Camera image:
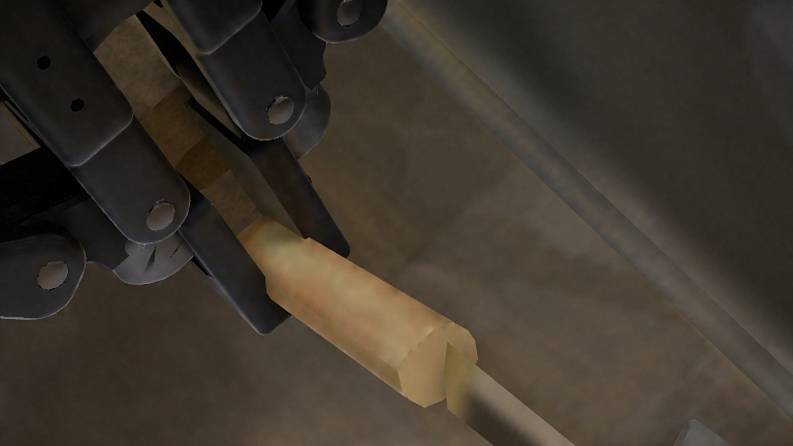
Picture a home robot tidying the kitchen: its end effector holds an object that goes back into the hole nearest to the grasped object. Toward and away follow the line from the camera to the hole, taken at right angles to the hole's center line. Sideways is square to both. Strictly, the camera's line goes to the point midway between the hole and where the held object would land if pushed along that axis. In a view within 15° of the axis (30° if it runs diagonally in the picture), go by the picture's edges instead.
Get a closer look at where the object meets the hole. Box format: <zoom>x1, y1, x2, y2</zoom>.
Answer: <zoom>50, 26, 470, 446</zoom>
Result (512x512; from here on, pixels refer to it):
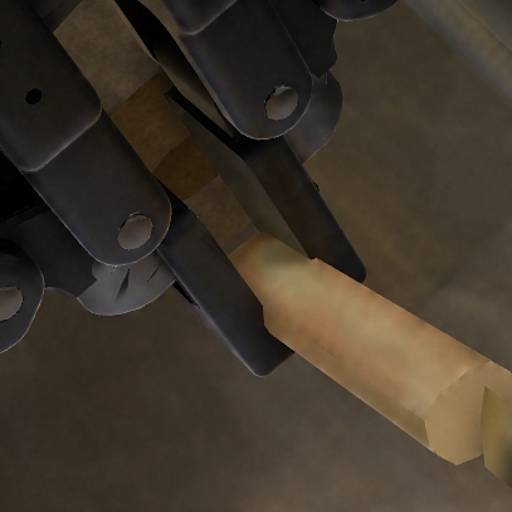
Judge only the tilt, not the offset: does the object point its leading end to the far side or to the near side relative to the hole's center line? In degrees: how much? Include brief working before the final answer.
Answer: If it were straight, the object would be seen about 56° from end-on
It's seen about 25° from end-on
Its rear end leans 56 - 25 = 31° to the near side, so its leading end points to the far side
=> far side, 31 degrees
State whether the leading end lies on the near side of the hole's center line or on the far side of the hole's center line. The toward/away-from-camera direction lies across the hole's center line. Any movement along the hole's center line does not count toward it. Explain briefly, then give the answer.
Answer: Leading end at [256, 270], hole at [194, 163]
Gap along the axis ≈ 17.8 mm
Pushed straight in, it lands at [190, 205]
Its miss has a component of 26.6 px to the far side
Scale that way ≈ 3.93 px/mm
Offset = 26.6 / 3.93 = 6.8 mm
=> far side
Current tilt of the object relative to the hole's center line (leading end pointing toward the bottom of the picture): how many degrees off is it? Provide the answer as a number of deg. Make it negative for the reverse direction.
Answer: 4
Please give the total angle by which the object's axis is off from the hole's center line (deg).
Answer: 31 degrees
